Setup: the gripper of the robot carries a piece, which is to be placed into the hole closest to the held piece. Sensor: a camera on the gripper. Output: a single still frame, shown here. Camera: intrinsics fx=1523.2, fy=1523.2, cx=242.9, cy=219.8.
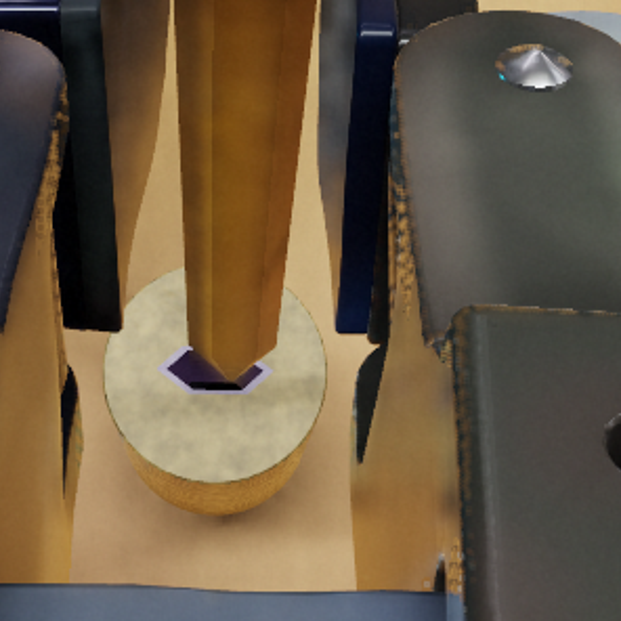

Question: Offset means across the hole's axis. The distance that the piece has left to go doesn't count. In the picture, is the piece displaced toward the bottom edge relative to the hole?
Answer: Yes

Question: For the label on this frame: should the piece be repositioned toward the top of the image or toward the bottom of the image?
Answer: Top

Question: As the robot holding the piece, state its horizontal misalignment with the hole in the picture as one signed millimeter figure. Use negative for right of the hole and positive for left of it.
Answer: -2.4 mm

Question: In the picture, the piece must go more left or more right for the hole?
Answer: More left

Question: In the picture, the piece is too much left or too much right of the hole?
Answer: Too much right

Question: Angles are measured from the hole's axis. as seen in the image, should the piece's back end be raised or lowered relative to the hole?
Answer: it should be lowered.

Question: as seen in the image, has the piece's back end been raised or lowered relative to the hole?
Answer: it's been raised.
